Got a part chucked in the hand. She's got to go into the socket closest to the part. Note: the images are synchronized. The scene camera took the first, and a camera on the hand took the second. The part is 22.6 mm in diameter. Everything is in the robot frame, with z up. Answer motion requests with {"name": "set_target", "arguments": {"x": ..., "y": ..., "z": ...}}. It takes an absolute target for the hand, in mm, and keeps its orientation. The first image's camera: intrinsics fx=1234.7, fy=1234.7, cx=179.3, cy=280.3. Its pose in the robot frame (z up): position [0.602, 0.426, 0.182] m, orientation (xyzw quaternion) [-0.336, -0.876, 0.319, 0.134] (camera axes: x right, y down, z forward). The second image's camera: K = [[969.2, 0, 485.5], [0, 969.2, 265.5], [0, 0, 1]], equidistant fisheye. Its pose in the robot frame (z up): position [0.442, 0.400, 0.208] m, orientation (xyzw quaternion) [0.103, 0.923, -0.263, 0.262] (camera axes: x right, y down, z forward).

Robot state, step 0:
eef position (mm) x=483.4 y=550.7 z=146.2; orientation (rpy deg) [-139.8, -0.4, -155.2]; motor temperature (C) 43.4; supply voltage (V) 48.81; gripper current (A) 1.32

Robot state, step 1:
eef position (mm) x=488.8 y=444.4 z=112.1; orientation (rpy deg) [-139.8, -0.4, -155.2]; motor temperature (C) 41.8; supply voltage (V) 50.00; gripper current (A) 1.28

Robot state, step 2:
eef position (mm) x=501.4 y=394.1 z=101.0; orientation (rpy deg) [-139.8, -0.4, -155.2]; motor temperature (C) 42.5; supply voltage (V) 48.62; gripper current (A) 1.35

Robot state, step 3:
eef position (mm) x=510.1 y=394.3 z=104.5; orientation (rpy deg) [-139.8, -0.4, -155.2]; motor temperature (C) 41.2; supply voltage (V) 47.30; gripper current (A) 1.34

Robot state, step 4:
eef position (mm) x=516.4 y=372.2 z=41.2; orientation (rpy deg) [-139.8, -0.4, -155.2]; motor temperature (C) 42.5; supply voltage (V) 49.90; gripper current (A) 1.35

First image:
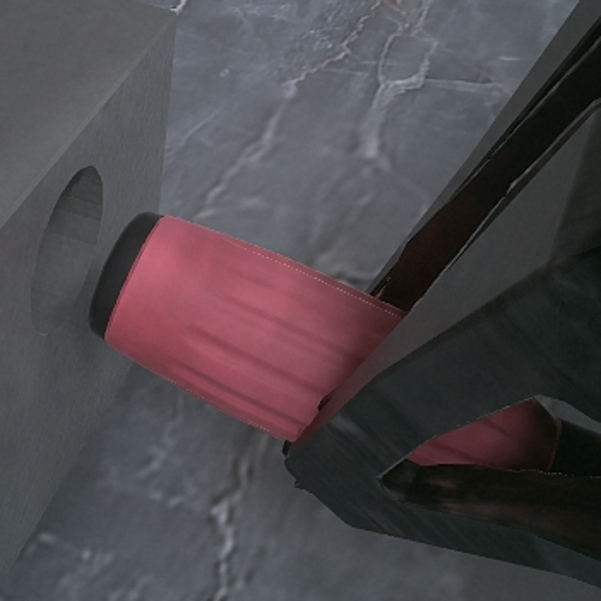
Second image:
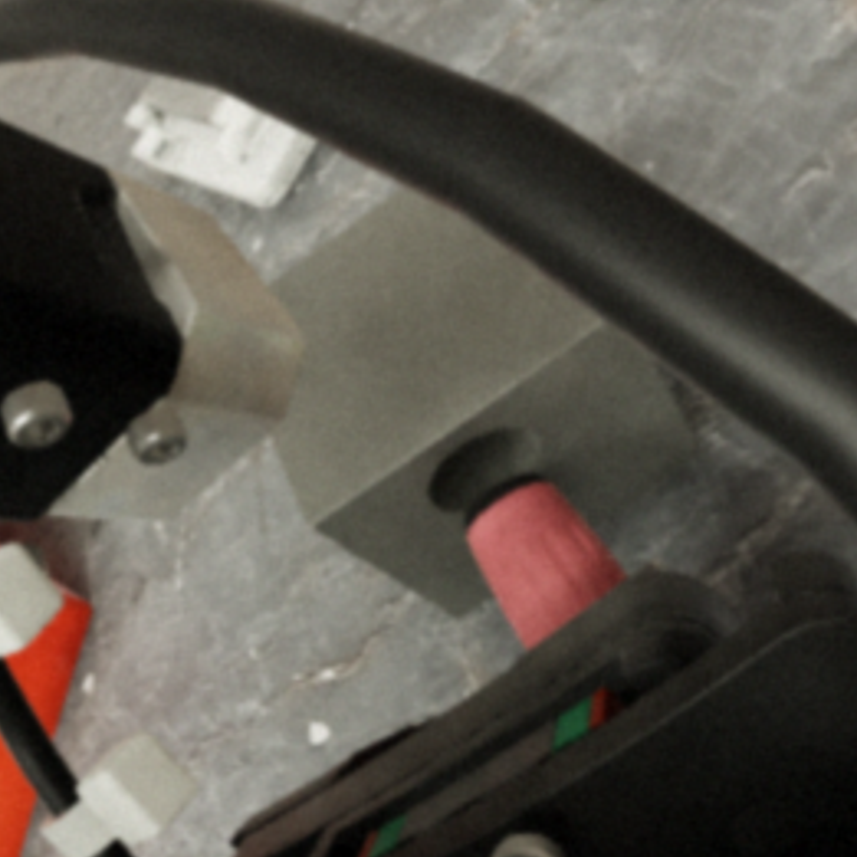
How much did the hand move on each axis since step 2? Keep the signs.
x=15.0 y=-21.9 z=-59.8
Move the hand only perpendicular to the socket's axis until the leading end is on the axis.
{"name": "set_target", "arguments": {"x": 516.3, "y": 372.1, "z": 41.6}}
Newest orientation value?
[-139.8, -0.4, -155.2]
